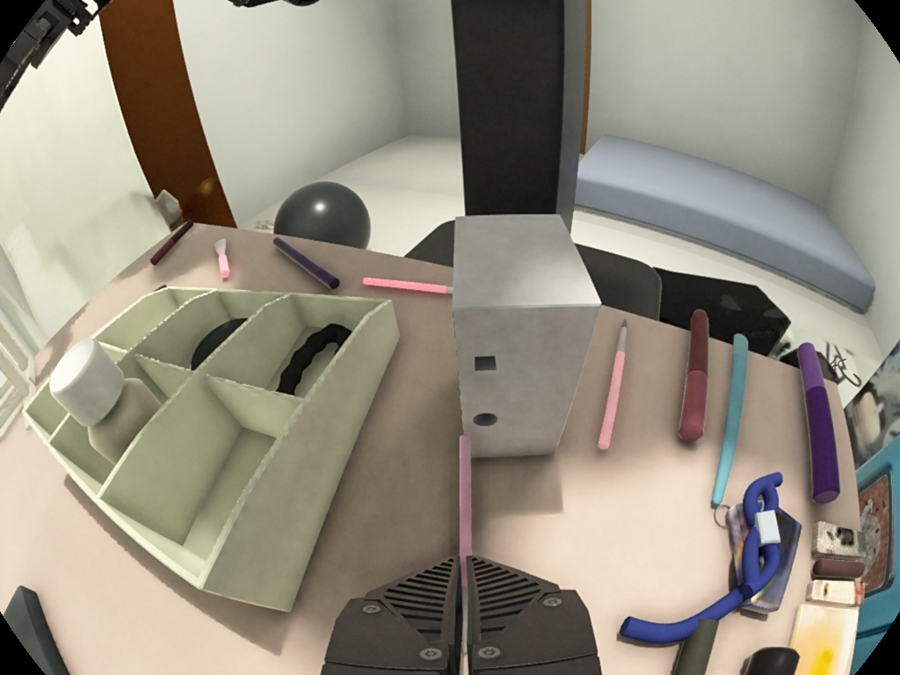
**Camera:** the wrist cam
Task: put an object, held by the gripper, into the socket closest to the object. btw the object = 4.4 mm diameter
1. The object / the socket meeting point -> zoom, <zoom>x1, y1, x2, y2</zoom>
<zoom>400, 390, 530, 520</zoom>
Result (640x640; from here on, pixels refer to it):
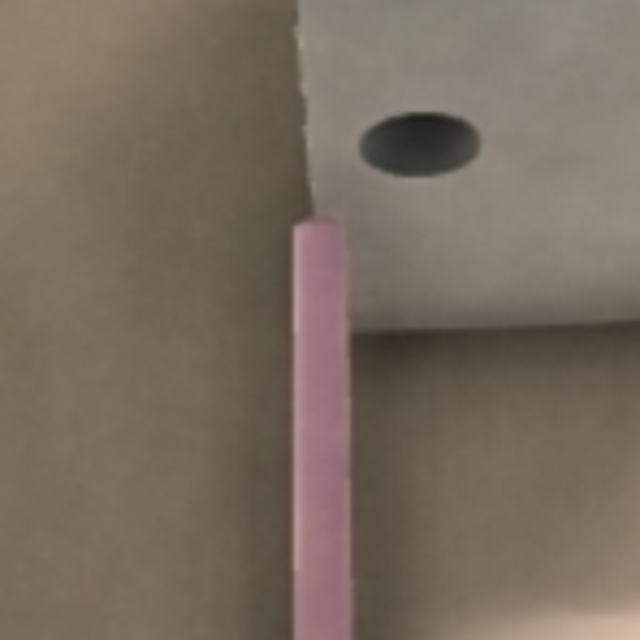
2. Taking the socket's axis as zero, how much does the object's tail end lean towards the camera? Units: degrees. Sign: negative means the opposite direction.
-15
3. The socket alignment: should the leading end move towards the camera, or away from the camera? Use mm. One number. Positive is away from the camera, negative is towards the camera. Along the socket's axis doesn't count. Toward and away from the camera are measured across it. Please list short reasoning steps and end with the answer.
Leading end at [319, 221], socket at [420, 146]
Gap along the axis ≈ 2.4 mm
Pushed straight in, it lands at [320, 197]
Its miss has a component of 49.5 px away from the camera
Scale that way ≈ 6.14 px/mm
Offset = 49.5 / 6.14 = 8.1 mm
=> -8.1
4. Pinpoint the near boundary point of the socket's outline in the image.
[421, 112]
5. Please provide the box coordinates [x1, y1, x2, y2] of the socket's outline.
[358, 112, 482, 177]
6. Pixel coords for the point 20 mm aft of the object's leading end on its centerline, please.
[322, 454]
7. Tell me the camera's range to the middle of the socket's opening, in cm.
14.7 cm
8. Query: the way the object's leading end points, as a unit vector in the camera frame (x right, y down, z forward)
[0.00, -0.86, 0.51]
